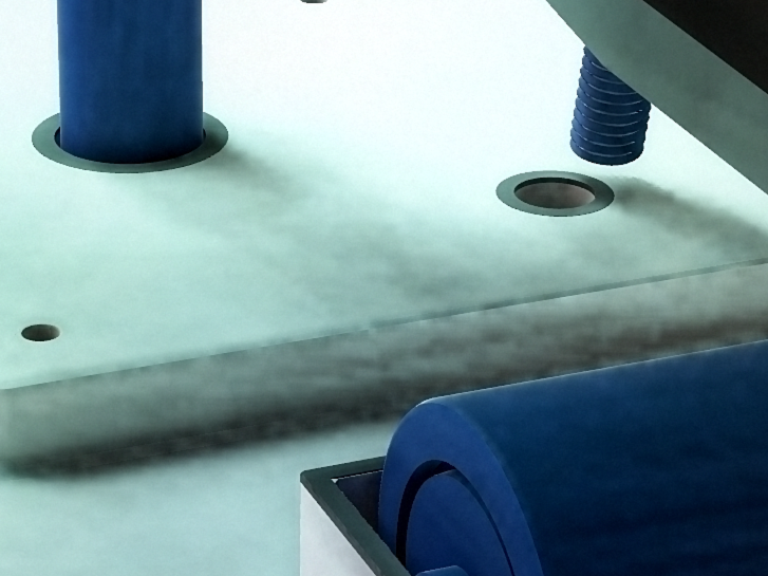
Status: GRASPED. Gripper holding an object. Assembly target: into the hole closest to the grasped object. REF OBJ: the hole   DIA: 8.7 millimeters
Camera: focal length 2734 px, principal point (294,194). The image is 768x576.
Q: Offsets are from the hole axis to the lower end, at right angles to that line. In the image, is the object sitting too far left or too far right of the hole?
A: Right
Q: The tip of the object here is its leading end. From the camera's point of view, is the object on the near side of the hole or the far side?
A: The far side.
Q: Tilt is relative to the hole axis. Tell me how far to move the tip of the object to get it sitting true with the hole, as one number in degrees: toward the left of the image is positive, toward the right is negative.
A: -6°
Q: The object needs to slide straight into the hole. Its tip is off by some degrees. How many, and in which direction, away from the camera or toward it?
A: 10 degrees, away from the camera.
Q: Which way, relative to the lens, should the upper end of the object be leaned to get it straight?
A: Away from the lens
